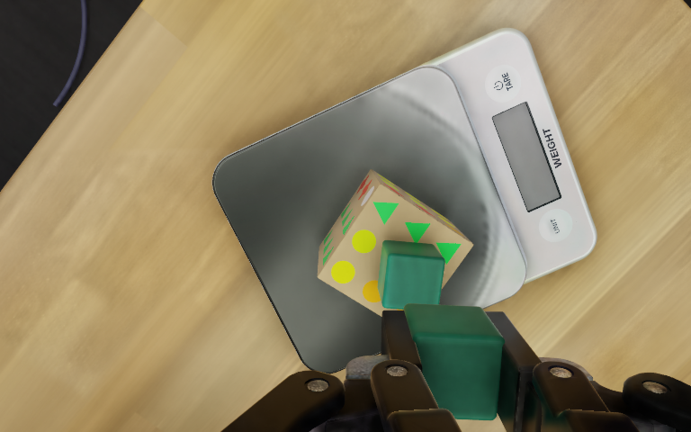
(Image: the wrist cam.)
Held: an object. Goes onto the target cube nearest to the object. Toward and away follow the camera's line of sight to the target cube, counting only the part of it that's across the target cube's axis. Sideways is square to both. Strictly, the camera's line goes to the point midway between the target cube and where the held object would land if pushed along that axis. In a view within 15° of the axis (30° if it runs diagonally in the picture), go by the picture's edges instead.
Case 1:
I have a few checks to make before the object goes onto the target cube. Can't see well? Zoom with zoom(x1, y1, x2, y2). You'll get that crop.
zoom(320, 180, 530, 390)
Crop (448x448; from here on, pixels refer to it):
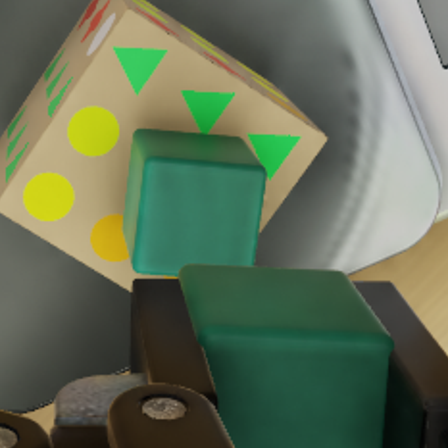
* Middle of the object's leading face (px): (255, 342)
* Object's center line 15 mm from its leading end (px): (275, 388)
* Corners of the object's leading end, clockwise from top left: (177, 259), (347, 266), (330, 423), (166, 416)
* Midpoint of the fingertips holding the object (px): (259, 340)
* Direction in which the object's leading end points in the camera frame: [0.00, -0.19, 0.98]
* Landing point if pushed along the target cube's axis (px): (194, 211)
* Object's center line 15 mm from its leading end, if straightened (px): (277, 391)
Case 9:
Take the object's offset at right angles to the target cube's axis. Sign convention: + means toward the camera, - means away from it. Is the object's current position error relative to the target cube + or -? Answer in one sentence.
The error is +.
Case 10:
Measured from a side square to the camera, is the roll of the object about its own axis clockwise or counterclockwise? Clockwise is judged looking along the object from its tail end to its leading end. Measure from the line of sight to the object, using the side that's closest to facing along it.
Clockwise
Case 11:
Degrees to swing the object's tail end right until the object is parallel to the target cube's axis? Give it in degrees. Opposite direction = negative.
1
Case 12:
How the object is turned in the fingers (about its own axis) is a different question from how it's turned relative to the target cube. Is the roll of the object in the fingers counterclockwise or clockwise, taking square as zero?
Clockwise
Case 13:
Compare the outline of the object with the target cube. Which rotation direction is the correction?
Clockwise
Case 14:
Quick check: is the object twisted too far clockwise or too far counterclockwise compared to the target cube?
counterclockwise
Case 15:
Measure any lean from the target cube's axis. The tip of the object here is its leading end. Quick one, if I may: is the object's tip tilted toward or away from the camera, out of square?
Away
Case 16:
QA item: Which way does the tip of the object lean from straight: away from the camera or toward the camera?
The tip leans 2° away from the camera.
